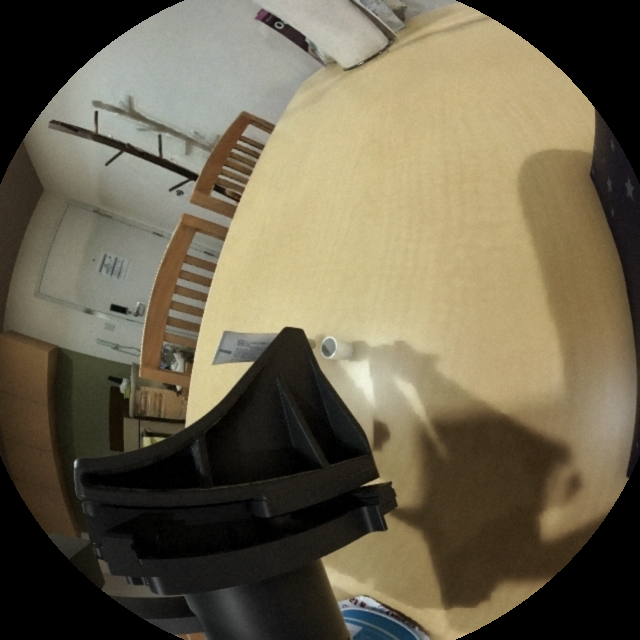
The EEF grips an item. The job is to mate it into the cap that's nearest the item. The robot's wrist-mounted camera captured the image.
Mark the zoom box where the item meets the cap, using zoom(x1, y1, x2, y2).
zoom(280, 300, 380, 400)
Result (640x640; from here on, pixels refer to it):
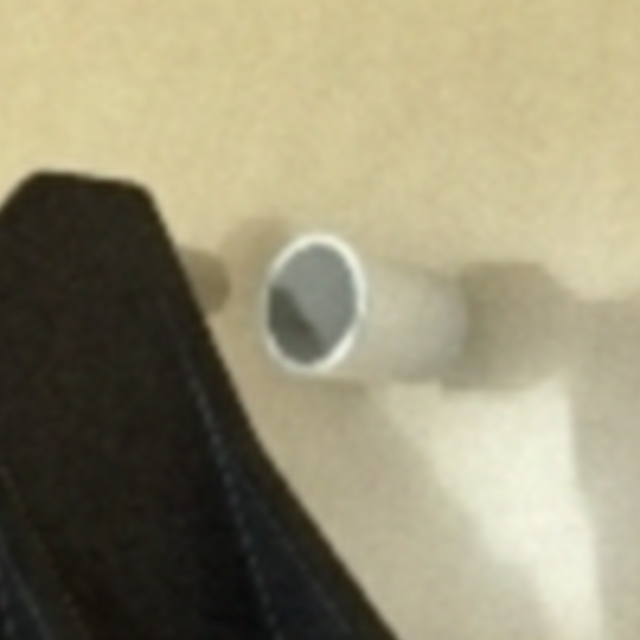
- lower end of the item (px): [209, 283]
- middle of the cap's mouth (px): [310, 303]
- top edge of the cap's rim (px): [324, 244]
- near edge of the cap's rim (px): [355, 313]
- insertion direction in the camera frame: [0.70, 0.23, 0.68]
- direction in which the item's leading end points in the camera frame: [0.69, 0.02, 0.72]
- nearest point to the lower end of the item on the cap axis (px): [213, 281]
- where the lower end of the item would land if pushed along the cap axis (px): [307, 305]
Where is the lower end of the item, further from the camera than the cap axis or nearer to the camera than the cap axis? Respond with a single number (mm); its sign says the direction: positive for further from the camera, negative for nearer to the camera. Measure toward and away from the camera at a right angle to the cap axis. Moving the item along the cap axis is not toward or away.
0
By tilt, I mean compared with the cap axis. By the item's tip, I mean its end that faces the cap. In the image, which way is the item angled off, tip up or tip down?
Tip up
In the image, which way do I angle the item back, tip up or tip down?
Tip down
